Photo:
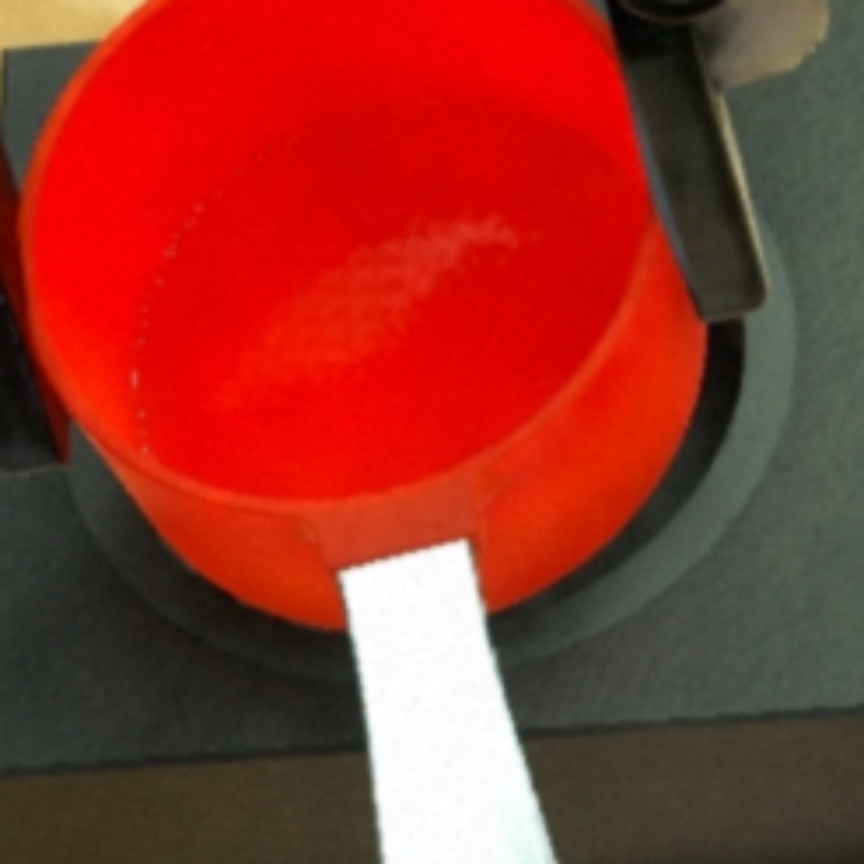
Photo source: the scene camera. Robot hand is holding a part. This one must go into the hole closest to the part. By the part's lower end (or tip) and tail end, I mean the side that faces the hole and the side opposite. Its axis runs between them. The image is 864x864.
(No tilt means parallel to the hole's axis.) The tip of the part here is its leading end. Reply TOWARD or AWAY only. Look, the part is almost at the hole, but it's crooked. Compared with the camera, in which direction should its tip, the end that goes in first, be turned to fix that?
TOWARD
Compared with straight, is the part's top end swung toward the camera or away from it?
The top end is swung toward the camera.
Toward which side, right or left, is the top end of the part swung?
left
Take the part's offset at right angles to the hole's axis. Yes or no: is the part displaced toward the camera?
Yes
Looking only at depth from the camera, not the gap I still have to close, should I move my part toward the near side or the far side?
Toward the far side.
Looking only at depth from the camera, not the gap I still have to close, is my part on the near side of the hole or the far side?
It's on the near side.
